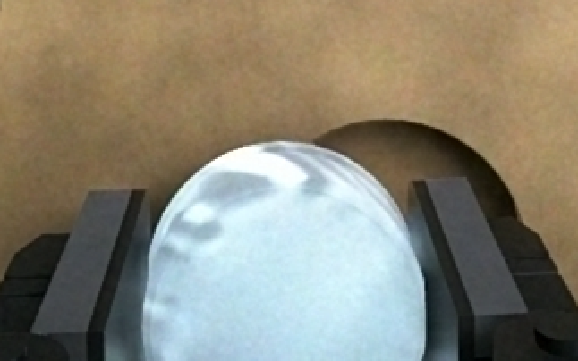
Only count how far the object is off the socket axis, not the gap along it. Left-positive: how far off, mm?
13.3 mm
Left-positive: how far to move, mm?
-13.3 mm
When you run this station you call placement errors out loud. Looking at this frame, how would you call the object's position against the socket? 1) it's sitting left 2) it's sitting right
1
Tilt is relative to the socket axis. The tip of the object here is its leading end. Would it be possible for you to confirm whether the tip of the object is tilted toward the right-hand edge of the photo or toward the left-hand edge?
It is tilted toward the left-hand edge.
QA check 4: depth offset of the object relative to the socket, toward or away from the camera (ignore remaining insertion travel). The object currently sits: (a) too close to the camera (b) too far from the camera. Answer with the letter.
a
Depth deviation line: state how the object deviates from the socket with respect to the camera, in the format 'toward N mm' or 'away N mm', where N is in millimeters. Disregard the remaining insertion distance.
toward 2.8 mm
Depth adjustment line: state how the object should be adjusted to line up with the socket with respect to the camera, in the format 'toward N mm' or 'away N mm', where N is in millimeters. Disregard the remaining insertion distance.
away 2.8 mm
